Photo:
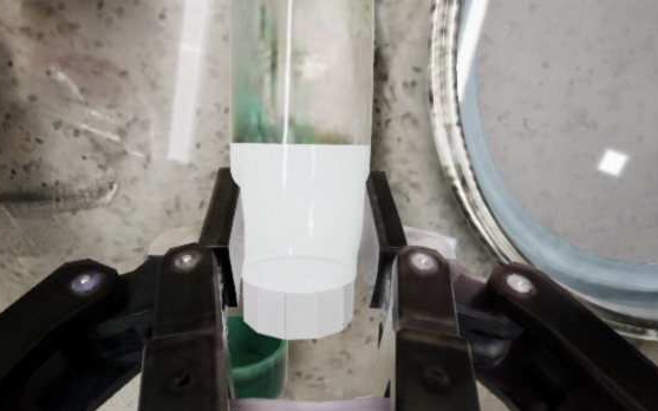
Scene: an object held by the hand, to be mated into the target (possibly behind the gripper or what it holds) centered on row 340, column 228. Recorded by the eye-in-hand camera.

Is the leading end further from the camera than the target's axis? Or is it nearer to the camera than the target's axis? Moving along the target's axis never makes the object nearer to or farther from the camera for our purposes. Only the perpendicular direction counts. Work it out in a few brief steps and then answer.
Leading end at [298, 313], target at [228, 340]
Gap along the axis ≈ 12.4 mm
Pushed straight in, it lands at [297, 347]
Its miss has a component of 10.2 px nearer to the camera
Scale that way ≈ 1.41 px/mm
Offset = 10.2 / 1.41 = 7.2 mm
=> nearer

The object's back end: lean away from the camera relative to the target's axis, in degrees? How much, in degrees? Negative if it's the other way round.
-1

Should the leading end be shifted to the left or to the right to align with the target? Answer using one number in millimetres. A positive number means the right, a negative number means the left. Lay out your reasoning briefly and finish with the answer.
Leading end at [298, 313], target at [228, 340]
Gap along the axis ≈ 12.4 mm
Pushed straight in, it lands at [297, 347]
Its miss has a component of 69.6 px to the right
Scale that way ≈ 2.92 px/mm
Offset = 69.6 / 2.92 = 23.8 mm
=> -23.8

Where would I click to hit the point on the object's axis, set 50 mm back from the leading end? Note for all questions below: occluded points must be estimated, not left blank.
[299, 161]

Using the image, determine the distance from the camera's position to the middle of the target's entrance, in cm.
14.5 cm

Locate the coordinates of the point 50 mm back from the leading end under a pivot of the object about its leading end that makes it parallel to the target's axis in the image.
[300, 161]

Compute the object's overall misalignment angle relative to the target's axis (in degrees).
1°
